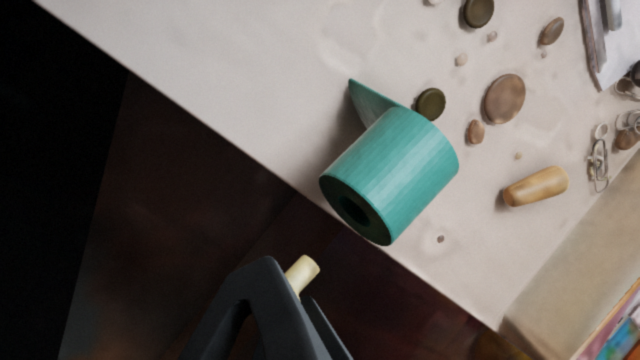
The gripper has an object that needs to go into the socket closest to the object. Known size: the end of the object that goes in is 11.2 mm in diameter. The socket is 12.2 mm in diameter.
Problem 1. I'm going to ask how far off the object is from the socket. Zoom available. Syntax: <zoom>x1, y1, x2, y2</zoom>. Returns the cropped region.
<zoom>250, 150, 390, 290</zoom>
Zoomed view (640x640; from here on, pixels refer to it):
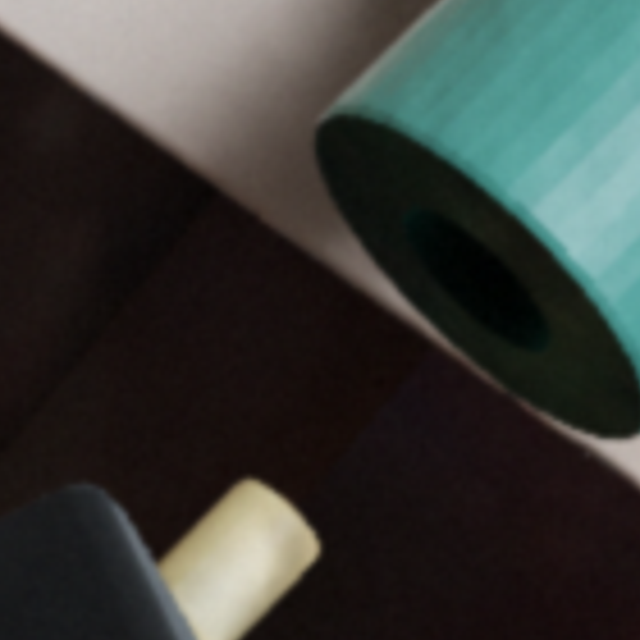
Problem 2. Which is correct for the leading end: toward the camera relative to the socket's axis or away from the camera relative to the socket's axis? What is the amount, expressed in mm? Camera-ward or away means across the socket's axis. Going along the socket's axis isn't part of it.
away, 4.0 mm
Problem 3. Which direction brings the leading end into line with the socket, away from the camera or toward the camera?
toward
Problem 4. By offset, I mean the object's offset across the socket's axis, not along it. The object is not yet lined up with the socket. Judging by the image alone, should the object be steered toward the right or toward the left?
Toward the left
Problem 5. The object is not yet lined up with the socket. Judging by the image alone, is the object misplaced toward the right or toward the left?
Toward the right
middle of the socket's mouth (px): (475, 280)
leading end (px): (284, 512)
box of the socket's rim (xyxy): [403, 207, 550, 352]
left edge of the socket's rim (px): (405, 211)
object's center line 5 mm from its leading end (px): (228, 570)
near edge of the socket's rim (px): (497, 257)
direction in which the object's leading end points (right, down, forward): [0.68, -0.66, 0.33]
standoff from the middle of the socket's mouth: 17.9 mm
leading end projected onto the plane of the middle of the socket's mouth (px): (480, 311)
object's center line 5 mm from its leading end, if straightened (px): (228, 571)
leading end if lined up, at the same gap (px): (276, 484)
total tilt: 1.2°
